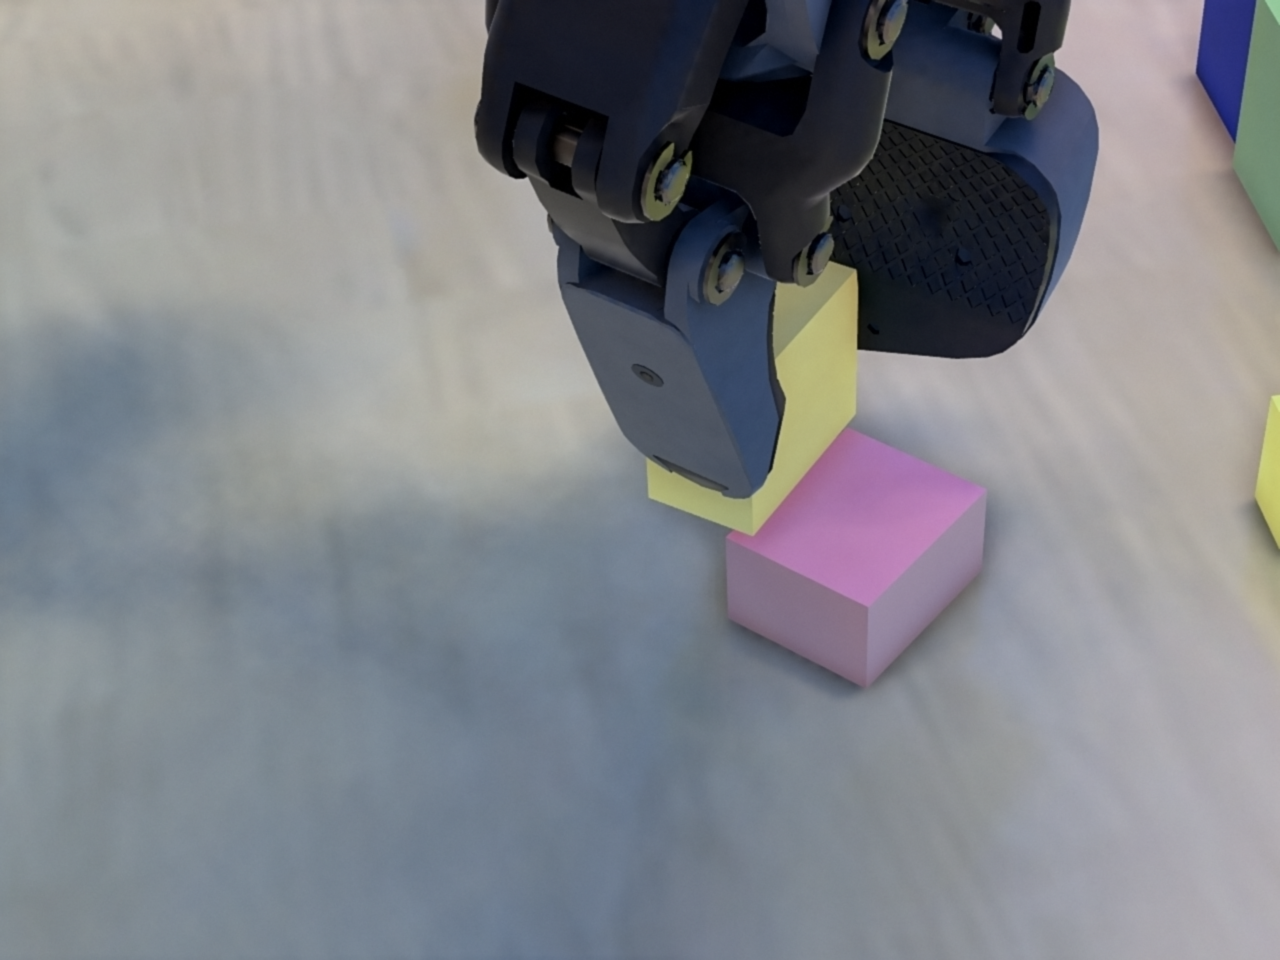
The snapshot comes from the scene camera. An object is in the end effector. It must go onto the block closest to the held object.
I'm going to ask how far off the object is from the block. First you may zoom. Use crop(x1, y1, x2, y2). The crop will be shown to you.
crop(420, 180, 1100, 860)
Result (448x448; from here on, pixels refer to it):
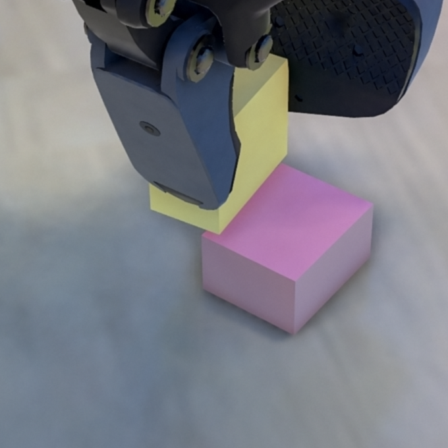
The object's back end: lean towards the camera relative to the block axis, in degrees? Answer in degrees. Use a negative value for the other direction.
0
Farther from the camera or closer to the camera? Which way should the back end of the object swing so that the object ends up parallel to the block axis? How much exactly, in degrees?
0°
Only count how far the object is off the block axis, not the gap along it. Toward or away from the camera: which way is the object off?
Away from the camera
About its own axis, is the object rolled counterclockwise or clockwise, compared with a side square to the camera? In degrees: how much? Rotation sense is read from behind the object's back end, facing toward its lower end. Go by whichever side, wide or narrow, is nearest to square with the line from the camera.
clockwise, 30°
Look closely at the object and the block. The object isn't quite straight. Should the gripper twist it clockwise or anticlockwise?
clockwise
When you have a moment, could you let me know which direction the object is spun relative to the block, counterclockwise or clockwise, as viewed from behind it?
Counterclockwise
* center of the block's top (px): (288, 219)
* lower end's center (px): (220, 181)
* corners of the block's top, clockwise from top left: (200, 235), (281, 162), (374, 203), (295, 281)
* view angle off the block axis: 48°
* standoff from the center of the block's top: 1.7 mm
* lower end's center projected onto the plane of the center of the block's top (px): (220, 187)
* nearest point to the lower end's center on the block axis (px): (288, 213)
